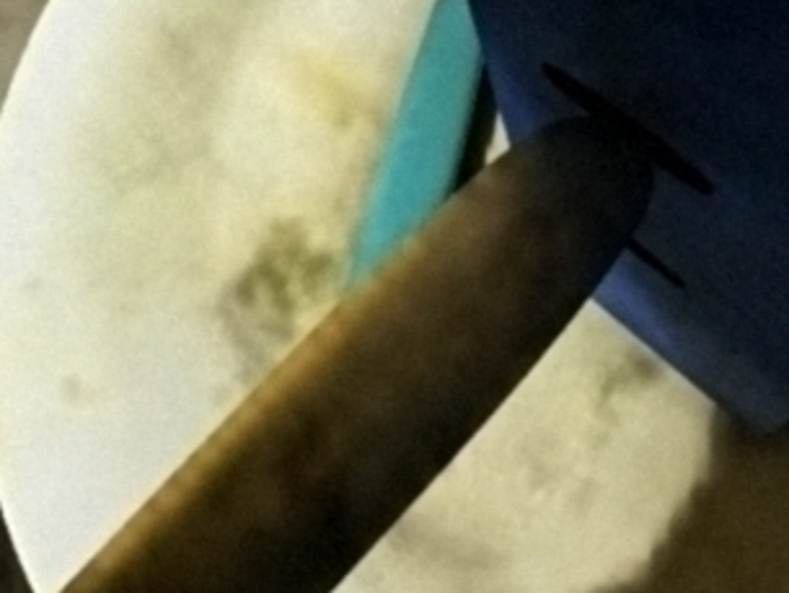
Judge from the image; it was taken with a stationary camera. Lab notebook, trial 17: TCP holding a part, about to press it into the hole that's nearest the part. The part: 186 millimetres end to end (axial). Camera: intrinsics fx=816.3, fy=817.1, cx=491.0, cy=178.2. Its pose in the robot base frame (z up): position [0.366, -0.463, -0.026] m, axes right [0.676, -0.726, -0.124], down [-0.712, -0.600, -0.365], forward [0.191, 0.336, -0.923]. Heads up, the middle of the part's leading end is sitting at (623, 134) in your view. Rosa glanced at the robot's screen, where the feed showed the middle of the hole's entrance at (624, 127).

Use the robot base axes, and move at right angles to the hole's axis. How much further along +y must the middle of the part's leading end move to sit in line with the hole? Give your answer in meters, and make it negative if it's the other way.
0.0005
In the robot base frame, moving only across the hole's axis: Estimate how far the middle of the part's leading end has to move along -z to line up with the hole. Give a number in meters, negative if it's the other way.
0.0000
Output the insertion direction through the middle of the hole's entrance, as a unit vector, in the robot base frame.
[1.00, 0.00, 0.00]
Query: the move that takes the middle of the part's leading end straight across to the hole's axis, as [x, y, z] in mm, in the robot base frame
[0.0, 0.5, 0.0]
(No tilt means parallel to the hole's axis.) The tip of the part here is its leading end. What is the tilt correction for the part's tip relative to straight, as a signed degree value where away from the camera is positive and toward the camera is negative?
-6°
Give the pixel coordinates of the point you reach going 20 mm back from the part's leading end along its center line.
(482, 281)
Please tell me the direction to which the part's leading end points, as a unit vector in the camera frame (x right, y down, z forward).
[0.68, -0.67, 0.29]
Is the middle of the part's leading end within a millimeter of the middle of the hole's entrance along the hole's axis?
yes
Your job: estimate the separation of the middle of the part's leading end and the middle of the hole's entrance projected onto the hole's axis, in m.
0.0006
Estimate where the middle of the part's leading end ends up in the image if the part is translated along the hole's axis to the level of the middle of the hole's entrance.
(628, 129)
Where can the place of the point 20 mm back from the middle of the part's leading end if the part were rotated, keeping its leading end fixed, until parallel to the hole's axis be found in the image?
(483, 287)
